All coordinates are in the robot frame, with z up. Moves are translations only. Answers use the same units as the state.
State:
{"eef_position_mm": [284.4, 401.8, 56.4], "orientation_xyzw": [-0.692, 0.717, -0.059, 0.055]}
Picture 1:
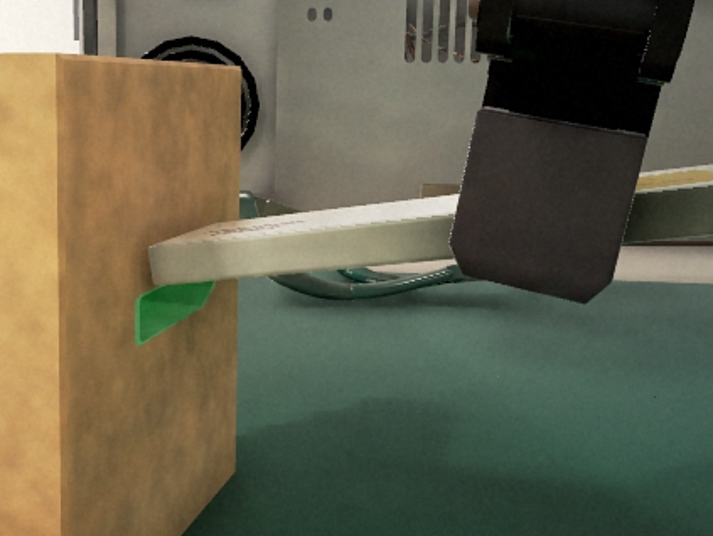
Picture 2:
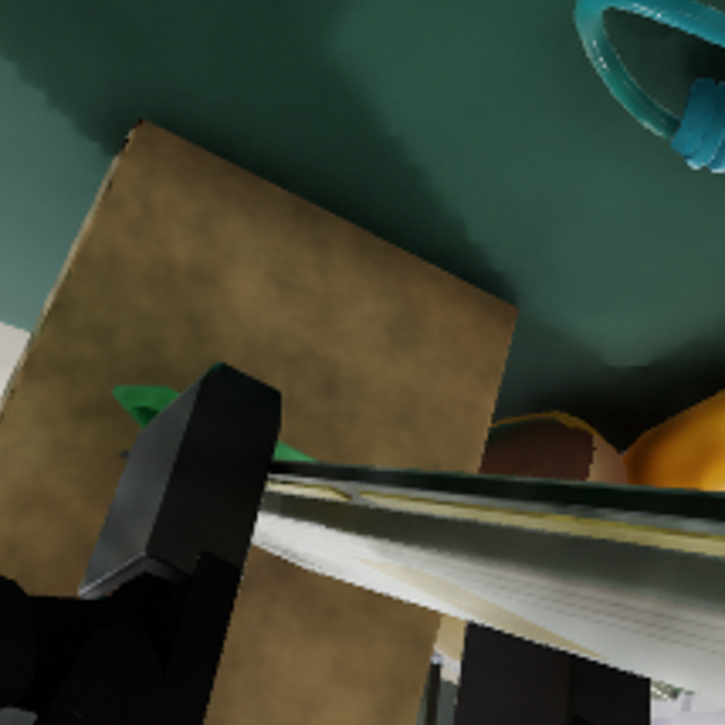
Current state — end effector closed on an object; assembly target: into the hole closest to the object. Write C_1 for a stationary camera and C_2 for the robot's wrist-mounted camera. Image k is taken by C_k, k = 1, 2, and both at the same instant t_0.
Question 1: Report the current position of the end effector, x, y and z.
[284.4, 401.8, 56.4]
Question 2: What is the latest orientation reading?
[-0.692, 0.717, -0.059, 0.055]
